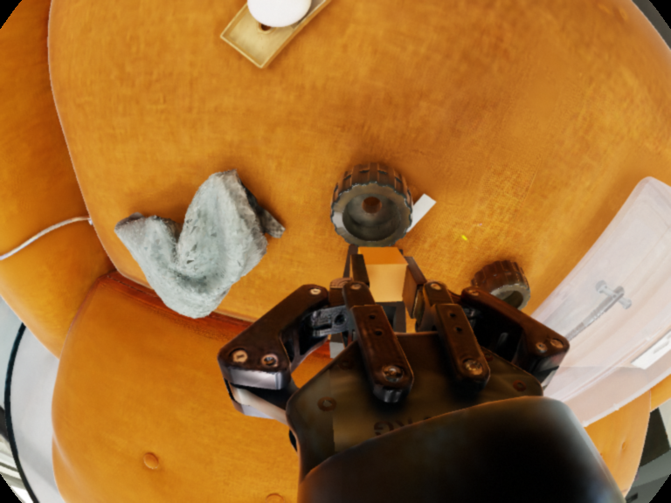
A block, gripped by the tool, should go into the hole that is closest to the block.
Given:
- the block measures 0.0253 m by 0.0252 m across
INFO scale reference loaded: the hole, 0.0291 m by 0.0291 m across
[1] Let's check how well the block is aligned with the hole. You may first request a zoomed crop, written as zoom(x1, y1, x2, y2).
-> zoom(280, 190, 440, 350)
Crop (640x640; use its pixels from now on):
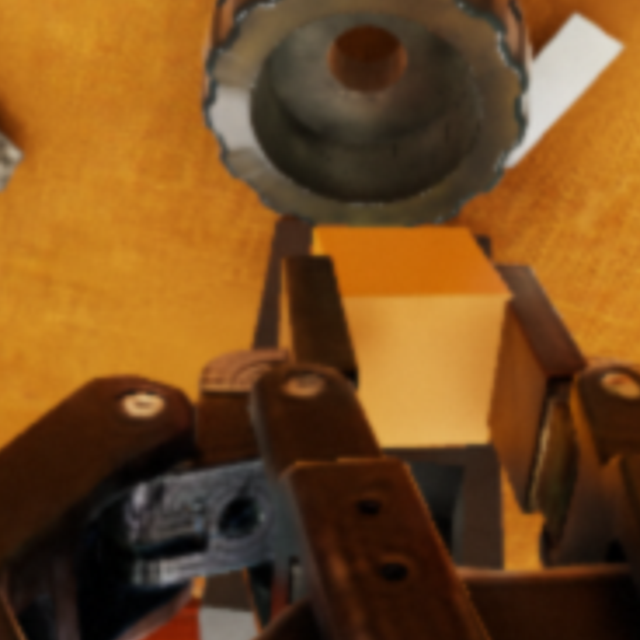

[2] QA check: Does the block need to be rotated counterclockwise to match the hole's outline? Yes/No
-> No

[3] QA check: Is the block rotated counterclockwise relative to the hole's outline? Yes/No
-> Yes

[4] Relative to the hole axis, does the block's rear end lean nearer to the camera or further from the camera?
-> Further

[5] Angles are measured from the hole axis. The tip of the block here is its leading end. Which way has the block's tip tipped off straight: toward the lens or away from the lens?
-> Toward the lens, by 15°.

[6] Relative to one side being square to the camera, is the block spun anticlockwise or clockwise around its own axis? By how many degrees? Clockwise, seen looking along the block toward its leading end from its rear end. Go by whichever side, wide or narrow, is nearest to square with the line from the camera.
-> Anticlockwise, 15°

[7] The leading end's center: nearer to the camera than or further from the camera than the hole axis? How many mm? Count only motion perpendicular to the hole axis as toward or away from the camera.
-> Further, 6 mm

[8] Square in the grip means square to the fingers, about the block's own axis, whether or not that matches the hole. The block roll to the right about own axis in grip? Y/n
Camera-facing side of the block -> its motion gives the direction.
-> Yes

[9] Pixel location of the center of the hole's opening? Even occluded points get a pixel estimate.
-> (379, 522)

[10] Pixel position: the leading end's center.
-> (392, 404)

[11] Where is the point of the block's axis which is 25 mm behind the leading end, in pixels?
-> (408, 259)

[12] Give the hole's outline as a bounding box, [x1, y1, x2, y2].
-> [285, 451, 464, 600]

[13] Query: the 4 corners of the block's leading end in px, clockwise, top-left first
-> (303, 366), (448, 363), (488, 444), (326, 450)

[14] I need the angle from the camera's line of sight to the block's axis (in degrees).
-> 59°

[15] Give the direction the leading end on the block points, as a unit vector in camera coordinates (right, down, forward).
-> [-0.03, 0.92, 0.39]

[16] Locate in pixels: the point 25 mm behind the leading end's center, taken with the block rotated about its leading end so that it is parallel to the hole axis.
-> (407, 283)

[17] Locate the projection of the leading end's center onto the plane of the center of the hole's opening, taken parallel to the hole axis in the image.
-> (379, 495)
